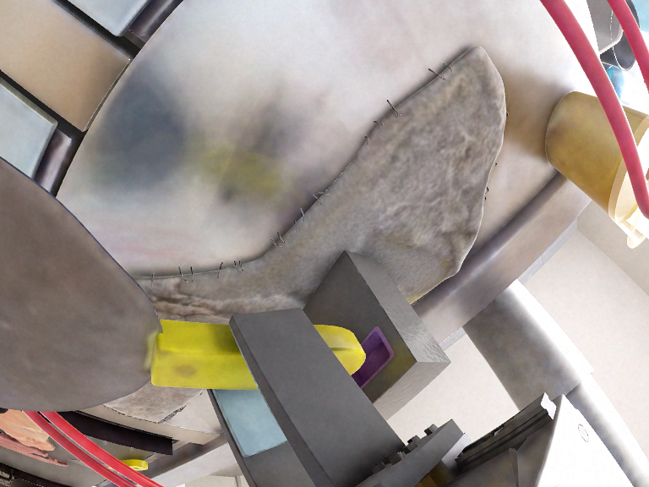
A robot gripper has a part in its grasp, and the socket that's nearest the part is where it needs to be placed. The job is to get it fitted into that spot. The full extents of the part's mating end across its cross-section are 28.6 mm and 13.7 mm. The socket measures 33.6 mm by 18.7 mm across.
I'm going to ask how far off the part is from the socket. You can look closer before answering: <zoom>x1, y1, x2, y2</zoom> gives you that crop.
<zoom>140, 147, 480, 487</zoom>
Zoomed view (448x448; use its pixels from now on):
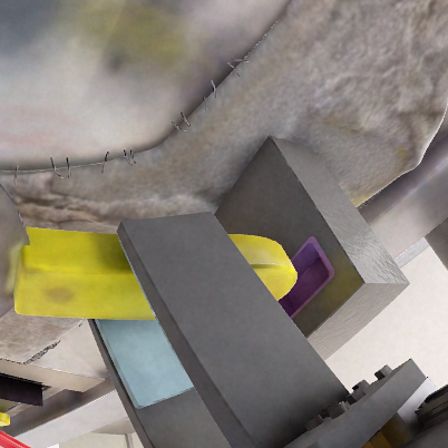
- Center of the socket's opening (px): [296, 283]
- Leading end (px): [284, 276]
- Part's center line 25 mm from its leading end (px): [229, 278]
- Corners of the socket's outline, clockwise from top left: [310, 240], [331, 274], [282, 324], [266, 290]
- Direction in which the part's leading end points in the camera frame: [0.80, 0.19, 0.57]
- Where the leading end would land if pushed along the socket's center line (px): [308, 278]
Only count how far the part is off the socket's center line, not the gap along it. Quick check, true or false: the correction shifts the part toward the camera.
False
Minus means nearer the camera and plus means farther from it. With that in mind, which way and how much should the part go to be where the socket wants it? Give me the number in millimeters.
+6.8 mm
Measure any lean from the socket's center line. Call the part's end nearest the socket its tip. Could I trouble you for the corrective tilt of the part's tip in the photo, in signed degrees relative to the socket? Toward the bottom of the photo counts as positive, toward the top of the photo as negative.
+6°
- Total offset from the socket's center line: 7.2 mm
